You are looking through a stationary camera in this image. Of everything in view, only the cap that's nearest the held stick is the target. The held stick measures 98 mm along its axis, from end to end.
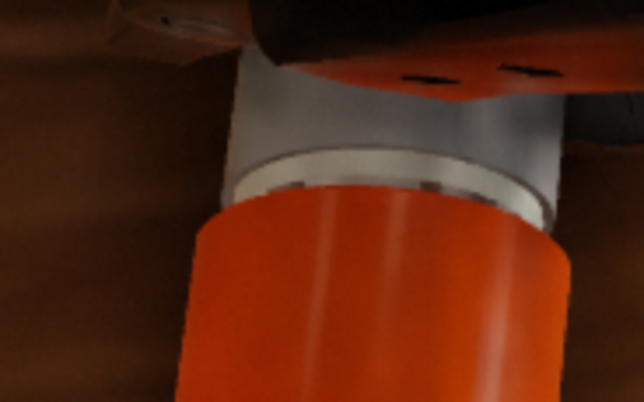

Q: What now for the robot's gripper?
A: It's lined up and straight, so guide it straight in.

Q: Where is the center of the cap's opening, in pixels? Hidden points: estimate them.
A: (378, 257)

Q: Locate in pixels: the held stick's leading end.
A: (380, 252)

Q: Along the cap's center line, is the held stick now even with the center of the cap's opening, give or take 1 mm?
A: Yes

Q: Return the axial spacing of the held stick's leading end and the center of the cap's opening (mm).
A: 0 mm

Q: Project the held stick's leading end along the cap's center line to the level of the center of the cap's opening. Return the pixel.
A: (379, 257)

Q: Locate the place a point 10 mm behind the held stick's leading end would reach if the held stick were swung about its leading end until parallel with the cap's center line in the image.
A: (393, 131)
